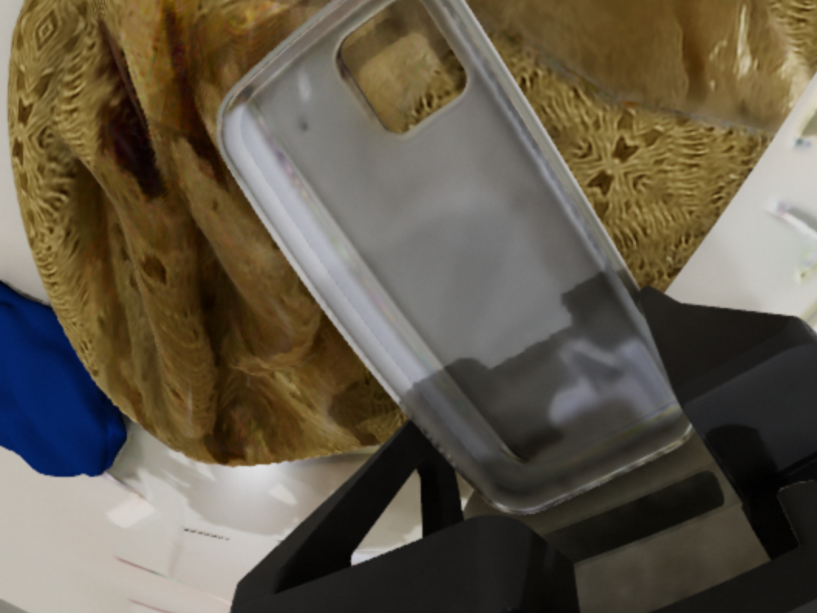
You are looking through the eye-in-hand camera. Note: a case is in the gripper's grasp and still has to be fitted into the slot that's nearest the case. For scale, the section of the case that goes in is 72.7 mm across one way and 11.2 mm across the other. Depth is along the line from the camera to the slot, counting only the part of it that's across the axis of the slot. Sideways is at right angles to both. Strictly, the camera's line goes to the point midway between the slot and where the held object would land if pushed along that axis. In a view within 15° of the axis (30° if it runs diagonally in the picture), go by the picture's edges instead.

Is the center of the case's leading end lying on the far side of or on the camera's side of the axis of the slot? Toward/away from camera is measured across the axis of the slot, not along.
Far side
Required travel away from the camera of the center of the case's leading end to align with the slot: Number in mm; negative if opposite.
-10.4
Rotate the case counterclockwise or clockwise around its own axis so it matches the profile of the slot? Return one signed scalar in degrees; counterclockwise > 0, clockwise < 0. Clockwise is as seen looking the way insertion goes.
0
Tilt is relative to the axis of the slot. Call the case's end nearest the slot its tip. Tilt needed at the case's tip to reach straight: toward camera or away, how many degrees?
Away, 14°
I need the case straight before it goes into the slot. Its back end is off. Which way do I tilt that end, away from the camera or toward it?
Toward the camera.
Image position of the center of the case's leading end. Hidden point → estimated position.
(606, 473)
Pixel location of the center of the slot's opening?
(602, 532)
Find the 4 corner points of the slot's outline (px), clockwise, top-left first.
(494, 551), (712, 466), (727, 503), (496, 588)
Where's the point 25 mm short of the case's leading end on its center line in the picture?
(563, 415)
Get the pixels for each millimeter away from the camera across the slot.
2.7
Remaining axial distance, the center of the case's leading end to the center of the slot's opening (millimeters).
7.4 mm
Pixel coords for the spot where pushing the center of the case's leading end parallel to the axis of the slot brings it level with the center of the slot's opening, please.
(616, 484)
